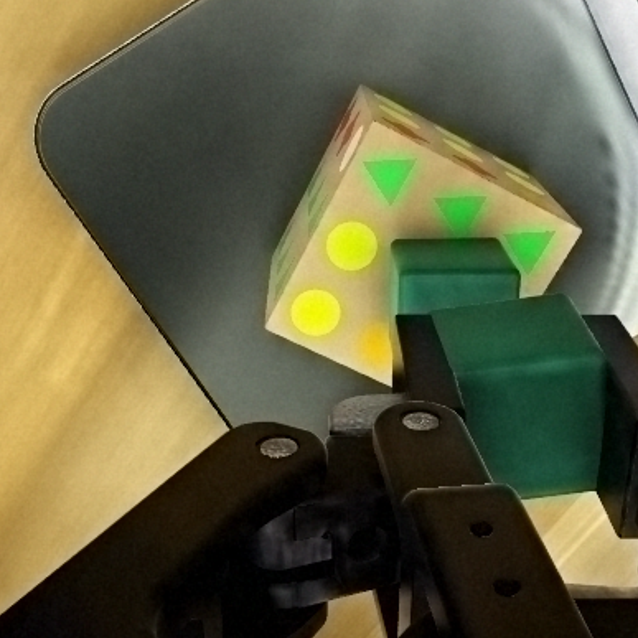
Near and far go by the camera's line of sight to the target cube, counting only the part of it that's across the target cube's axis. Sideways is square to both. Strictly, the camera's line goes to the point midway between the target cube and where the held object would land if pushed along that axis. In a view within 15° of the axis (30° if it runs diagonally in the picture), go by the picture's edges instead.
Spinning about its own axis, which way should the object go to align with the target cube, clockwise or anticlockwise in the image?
It should go clockwise.
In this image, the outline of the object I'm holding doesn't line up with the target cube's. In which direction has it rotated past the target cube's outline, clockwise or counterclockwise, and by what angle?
Counterclockwise, 8°.
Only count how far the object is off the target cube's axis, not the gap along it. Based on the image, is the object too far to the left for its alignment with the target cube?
No
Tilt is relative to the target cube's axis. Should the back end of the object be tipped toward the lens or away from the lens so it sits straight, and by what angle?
Toward the lens, 2°
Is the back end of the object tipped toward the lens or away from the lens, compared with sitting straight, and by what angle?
Away from the lens, 2°
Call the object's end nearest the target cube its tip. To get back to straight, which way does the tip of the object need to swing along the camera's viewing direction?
Away from the camera
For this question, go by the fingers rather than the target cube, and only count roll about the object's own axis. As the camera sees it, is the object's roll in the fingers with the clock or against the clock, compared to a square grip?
against the clock
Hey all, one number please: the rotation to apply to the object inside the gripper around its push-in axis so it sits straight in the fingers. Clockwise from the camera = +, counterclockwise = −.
8°
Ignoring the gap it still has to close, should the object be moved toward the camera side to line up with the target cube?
No
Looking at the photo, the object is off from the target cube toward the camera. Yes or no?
Yes
